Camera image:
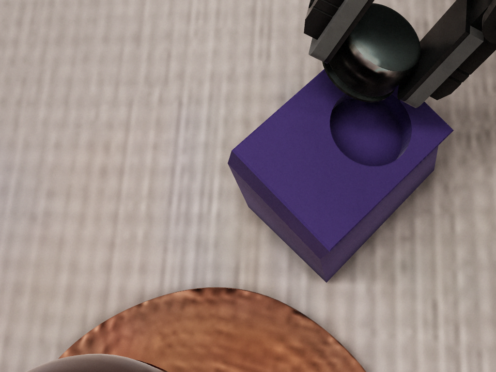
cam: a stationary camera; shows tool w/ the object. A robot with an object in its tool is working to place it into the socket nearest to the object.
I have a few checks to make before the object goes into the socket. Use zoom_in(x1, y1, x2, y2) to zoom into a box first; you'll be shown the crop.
zoom_in(180, 0, 470, 290)
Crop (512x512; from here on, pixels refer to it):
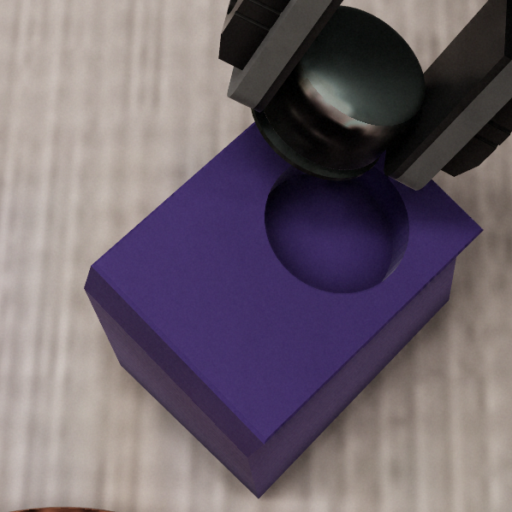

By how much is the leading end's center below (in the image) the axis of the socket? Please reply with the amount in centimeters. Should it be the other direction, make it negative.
-1.72

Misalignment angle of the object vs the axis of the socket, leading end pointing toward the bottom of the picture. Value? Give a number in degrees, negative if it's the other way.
12

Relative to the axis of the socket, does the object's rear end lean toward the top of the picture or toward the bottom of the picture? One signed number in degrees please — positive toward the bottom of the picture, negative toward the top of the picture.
-12

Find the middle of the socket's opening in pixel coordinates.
(337, 222)

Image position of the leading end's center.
(316, 116)

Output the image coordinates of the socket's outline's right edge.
(409, 225)

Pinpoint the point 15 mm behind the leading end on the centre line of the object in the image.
(355, 72)

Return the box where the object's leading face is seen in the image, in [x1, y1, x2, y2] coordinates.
[249, 55, 382, 180]

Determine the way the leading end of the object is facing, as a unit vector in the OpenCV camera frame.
[-0.36, 0.44, 0.82]

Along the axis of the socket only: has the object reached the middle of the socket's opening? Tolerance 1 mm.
No

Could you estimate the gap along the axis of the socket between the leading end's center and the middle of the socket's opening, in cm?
1.32 cm

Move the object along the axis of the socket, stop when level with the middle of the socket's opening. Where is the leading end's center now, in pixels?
(300, 143)
